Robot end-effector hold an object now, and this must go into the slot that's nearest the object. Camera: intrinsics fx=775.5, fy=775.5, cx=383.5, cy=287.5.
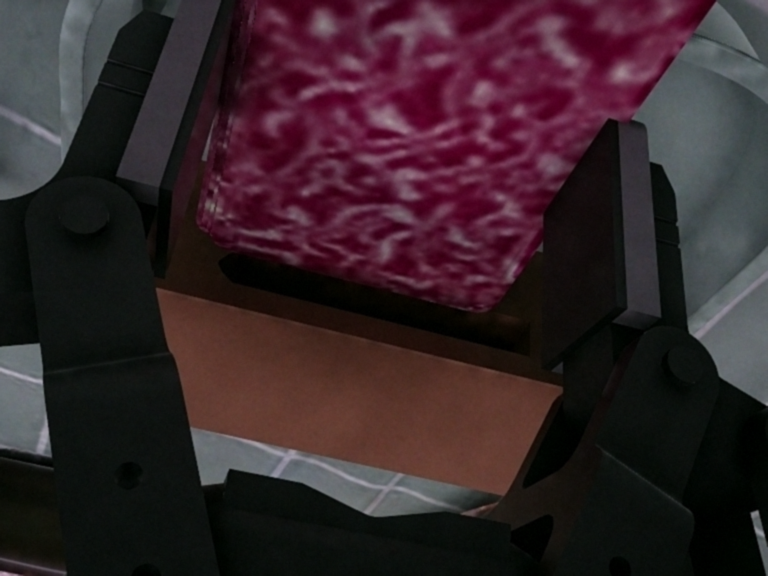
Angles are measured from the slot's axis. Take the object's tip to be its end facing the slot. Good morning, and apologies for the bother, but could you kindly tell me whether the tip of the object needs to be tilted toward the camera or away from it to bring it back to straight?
Toward
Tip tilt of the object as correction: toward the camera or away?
As correction, the tip should be tilted 6.3° toward the camera.
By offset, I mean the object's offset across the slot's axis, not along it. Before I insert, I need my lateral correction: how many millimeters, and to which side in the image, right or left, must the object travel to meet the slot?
8 mm, right
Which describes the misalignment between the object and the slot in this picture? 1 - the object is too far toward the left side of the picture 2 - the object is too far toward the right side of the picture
1
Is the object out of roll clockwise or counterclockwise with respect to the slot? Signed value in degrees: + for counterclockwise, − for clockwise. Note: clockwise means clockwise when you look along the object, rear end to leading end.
1.7
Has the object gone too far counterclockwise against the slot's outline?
Yes
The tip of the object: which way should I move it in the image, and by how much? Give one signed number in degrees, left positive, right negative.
-2.2°
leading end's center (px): x=349, y=271
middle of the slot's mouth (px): x=380, y=300
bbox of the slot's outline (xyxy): [224, 248, 529, 354]
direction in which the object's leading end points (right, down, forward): [-0.29, 0.58, 0.76]
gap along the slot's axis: 5 mm
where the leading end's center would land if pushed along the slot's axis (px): x=343, y=288
